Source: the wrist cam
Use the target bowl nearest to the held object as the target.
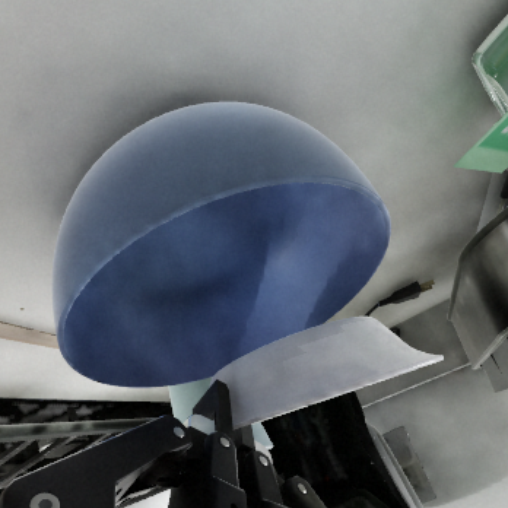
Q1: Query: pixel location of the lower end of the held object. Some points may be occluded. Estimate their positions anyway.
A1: (288, 352)
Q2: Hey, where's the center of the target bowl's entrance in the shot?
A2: (228, 321)
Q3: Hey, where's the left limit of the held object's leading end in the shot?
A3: (213, 380)
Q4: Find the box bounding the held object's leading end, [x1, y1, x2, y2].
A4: [211, 313, 371, 380]
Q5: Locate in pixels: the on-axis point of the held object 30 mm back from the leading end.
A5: (305, 401)
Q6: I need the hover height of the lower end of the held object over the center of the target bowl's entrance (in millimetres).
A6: 23 mm
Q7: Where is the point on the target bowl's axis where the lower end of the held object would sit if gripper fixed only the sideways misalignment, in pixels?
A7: (243, 358)
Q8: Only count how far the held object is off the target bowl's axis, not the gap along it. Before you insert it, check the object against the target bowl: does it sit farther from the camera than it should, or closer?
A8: Farther
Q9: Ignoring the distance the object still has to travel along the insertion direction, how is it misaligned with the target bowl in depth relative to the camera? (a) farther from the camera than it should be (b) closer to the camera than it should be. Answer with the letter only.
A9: a
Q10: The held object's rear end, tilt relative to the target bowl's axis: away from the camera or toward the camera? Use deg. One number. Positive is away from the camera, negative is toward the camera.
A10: +7
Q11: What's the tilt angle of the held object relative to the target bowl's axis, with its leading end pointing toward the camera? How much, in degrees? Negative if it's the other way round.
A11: +7
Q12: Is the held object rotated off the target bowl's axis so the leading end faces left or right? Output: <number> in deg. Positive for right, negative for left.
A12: +3
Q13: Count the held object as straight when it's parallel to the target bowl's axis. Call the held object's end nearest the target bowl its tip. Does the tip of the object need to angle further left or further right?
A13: Further left
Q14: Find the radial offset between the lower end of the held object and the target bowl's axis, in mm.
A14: 33 mm
